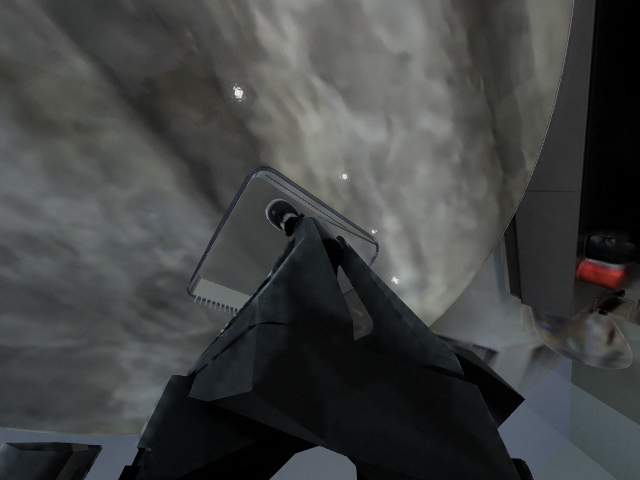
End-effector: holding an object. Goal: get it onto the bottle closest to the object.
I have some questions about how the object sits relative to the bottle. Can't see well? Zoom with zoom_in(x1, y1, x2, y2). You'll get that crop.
zoom_in(240, 180, 340, 280)
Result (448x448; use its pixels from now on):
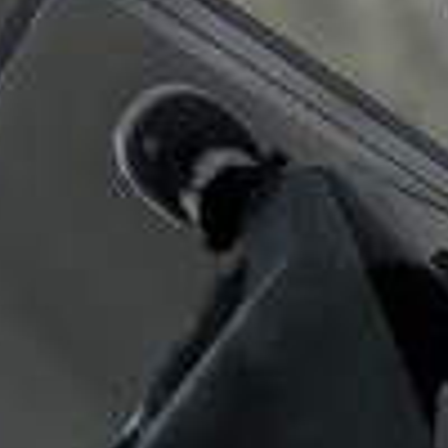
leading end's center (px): [307, 230]
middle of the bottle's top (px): [241, 208]
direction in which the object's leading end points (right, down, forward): [-0.26, -0.32, 0.91]
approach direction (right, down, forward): [-0.32, -0.26, 0.91]

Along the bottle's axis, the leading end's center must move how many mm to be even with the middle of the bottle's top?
Hard to tell at this size: about 11 to 27 mm. A closer look would help.
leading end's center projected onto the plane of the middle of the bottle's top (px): [278, 206]

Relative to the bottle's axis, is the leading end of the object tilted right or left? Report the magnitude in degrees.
Hard to tell from this view: somewhere between 8 degrees left and 24 degrees right. I'd look again from closer, or from another side.

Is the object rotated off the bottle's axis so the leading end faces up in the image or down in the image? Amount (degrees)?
Unclear from this view: somewhere between 19 degrees up and 13 degrees down. I'd look again from closer, or from another side.
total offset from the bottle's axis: 6.5 mm
